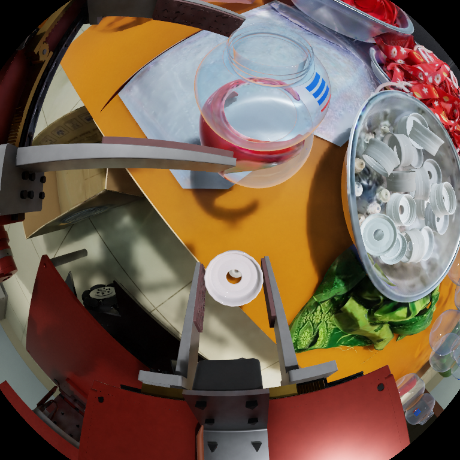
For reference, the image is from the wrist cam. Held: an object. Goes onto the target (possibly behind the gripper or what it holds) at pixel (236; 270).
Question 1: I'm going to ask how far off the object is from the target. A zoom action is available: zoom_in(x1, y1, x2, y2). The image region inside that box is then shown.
zoom_in(170, 220, 270, 320)
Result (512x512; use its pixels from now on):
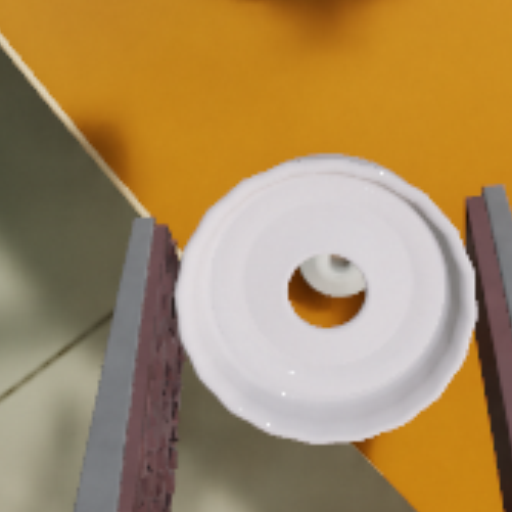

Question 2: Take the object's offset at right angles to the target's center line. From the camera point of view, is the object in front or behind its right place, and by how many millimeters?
In front, 7 mm

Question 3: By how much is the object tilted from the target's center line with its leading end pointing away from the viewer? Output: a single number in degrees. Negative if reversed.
+3

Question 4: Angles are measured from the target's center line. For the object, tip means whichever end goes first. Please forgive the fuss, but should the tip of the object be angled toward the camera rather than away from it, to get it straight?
Yes

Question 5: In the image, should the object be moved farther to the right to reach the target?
Yes
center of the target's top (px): (338, 259)
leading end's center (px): (328, 268)
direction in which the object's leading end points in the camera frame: [0.05, -0.05, 1.00]
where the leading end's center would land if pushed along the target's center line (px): (332, 226)
